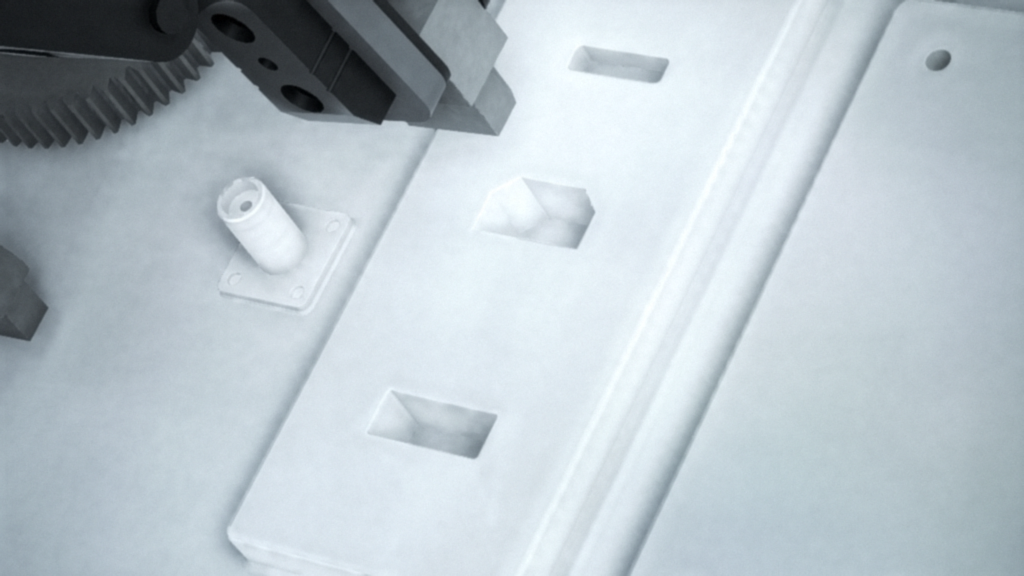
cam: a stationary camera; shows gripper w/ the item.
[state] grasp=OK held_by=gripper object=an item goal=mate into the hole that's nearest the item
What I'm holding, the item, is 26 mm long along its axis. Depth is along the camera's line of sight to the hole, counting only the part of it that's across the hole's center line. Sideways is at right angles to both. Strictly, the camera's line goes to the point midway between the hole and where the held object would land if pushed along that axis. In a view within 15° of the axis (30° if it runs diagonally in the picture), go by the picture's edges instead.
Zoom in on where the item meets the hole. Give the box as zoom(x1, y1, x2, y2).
zoom(360, 20, 640, 300)
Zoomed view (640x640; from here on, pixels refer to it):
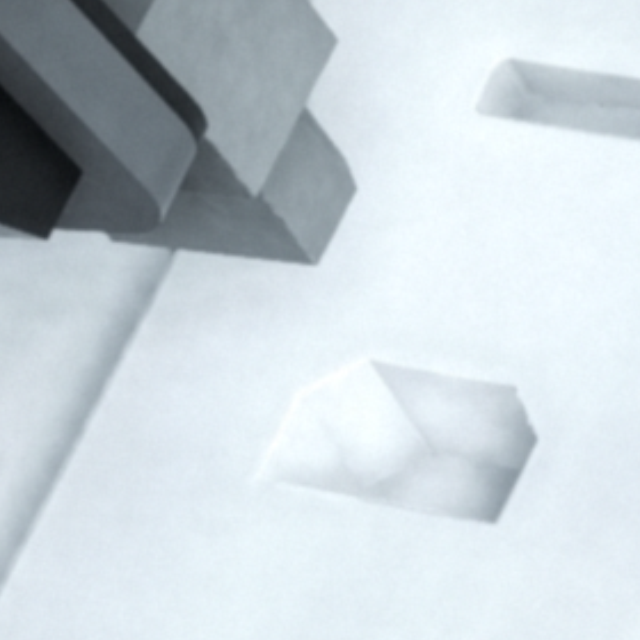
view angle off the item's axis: 48.5°
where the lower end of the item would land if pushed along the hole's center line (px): (392, 421)
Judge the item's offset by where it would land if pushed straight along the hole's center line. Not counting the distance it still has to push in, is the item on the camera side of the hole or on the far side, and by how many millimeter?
On the far side, 1.7 mm.
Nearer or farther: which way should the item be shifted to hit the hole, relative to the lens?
Nearer
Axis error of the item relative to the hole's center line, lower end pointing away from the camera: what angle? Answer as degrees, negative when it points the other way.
-4.1
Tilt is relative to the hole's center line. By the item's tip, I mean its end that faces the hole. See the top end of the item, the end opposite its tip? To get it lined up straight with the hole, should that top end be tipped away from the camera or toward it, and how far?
Toward the camera, 4.1 degrees.
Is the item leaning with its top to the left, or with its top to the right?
Top to the left
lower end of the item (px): (240, 201)
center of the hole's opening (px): (405, 435)
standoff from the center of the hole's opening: 24.7 mm
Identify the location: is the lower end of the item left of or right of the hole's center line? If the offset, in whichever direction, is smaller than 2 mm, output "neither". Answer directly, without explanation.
neither
